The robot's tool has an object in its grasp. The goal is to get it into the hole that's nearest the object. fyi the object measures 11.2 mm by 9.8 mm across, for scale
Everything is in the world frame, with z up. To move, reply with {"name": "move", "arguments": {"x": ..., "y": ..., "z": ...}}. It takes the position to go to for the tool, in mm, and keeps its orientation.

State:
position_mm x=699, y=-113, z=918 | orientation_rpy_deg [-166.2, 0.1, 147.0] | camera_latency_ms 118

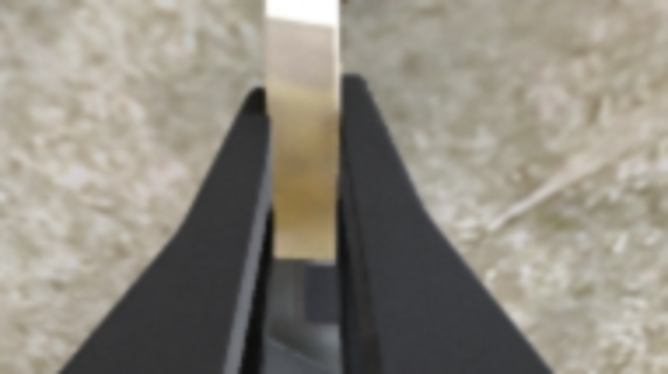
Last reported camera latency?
118 ms
